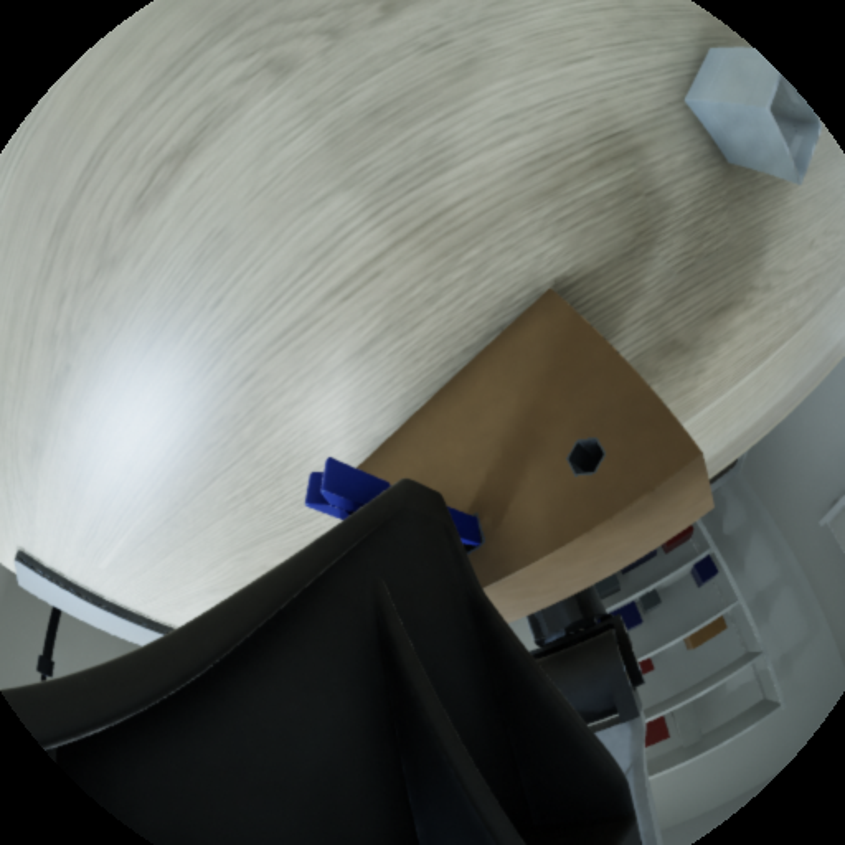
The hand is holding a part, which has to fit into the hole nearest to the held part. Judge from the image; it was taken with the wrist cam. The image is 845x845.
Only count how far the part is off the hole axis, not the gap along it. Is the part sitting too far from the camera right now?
No

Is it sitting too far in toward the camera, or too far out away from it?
Too far in toward the camera

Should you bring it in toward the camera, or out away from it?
Out away from it

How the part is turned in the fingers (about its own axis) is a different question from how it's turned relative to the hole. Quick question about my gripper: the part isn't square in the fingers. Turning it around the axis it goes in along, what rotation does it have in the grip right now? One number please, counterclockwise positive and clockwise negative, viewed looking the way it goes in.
-10°

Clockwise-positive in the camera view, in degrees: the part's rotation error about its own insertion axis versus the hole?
9°

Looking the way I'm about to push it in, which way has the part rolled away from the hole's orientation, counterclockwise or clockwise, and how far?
Clockwise, 9°.

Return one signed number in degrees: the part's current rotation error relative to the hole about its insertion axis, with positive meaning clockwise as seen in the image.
9
